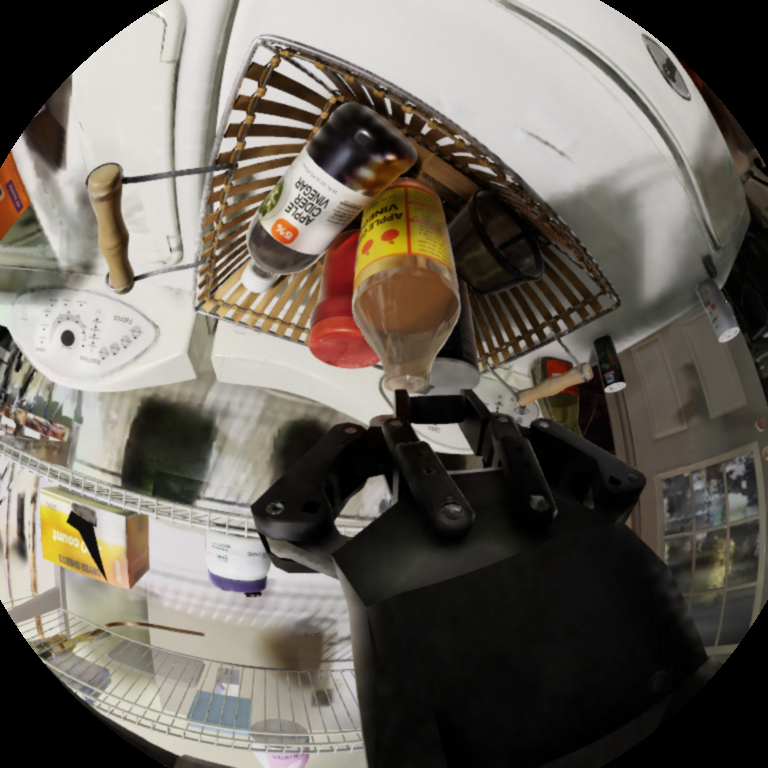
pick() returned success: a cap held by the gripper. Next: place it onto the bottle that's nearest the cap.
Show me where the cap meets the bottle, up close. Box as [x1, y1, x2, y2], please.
[370, 270, 540, 440]
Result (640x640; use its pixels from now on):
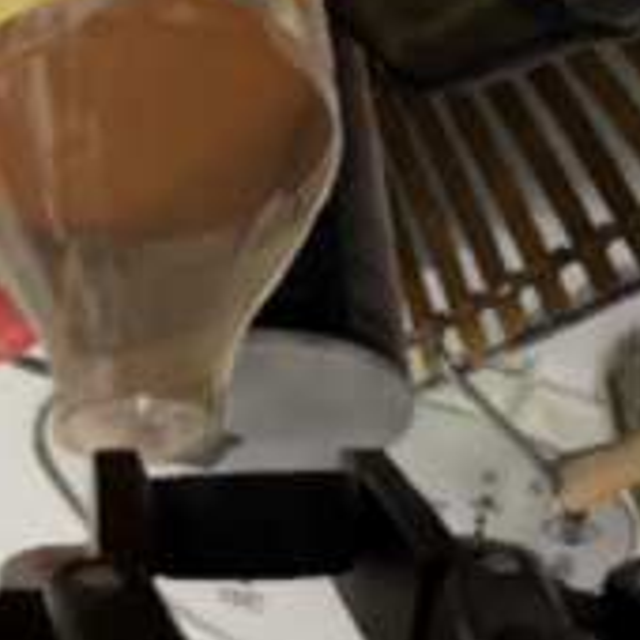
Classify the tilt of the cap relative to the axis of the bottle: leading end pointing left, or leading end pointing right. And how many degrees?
left, 1.1 degrees
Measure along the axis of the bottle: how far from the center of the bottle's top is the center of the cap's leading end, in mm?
8 mm
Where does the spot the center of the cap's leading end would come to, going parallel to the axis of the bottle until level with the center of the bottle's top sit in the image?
(247, 421)
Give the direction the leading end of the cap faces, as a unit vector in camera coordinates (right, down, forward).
[-0.02, -1.00, 0.07]
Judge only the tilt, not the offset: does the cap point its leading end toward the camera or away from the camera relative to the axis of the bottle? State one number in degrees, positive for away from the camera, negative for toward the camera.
-20.1
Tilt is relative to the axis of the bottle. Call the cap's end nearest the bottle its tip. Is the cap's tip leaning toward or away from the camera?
It's leaning toward the camera.
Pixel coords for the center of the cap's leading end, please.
(249, 475)
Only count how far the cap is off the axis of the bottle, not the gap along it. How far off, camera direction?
4 mm too close to the camera.
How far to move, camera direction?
4 mm away from the camera.
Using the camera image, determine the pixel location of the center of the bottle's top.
(140, 433)
